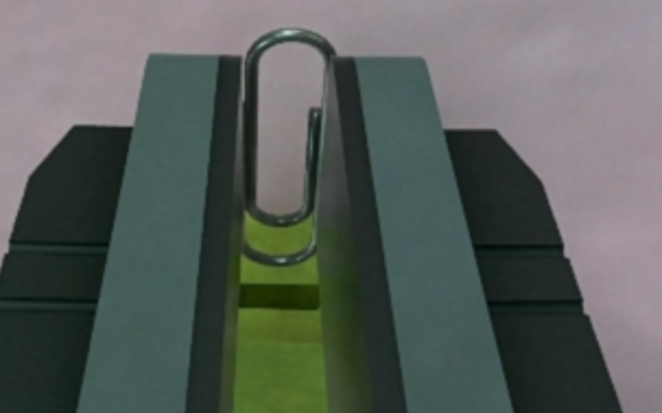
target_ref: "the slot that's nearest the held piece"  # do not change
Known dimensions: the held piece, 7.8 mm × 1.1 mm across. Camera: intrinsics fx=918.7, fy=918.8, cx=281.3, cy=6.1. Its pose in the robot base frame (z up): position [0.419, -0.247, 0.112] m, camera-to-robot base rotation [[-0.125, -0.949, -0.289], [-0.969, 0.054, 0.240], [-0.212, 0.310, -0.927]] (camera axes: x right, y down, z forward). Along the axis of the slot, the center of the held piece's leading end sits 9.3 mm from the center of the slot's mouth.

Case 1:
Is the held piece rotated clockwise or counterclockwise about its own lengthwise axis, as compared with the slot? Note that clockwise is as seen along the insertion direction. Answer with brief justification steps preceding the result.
Across its leading end, its midline runs from [244, 263] to [310, 265]
Matched to the slot, that would run from [244, 259] to [309, 269]
So it's rolled about 9° counterclockwise
So: counterclockwise
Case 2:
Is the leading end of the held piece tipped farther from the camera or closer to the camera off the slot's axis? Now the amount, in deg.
farther, 4°
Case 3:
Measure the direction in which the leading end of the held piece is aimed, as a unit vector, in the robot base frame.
[-0.91, 0.22, -0.35]
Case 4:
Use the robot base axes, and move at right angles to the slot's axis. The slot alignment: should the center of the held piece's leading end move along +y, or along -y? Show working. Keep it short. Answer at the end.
Move right ≈ -1.1 mm, along [0.16, -0.90, -0.40]
Move farther from the camera ≈ 3.4 mm, along [0.35, 0.43, -0.83]
y: -1.1 × -0.9 + 3.4 × 0.43 = 2.5 mm
So: +y
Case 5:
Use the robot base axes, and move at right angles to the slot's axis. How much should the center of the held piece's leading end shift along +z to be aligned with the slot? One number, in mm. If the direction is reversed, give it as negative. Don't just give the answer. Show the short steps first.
Move right ≈ -1.1 mm, along [0.16, -0.90, -0.40]
Move farther from the camera ≈ 3.4 mm, along [0.35, 0.43, -0.83]
z: -1.1 × -0.4 + 3.4 × -0.83 = -2.4 mm
So: -2.4
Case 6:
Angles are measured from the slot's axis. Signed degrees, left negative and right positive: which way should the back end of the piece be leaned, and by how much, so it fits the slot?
-12°
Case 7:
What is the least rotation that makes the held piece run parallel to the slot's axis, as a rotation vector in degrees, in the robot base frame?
[-5, -1, 12]
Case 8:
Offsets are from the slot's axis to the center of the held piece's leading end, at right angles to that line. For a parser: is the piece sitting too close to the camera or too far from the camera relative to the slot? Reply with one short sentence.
It is too close to the camera.
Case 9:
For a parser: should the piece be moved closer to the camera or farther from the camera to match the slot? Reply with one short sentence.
It should be moved farther from the camera.
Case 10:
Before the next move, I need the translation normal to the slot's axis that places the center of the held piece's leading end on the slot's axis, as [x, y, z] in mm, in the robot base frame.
[1.0, 2.4, -2.4]
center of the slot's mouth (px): [276, 296]
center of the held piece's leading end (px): [277, 264]
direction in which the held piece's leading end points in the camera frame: [-0.03, 0.77, 0.64]
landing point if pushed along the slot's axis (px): [296, 320]
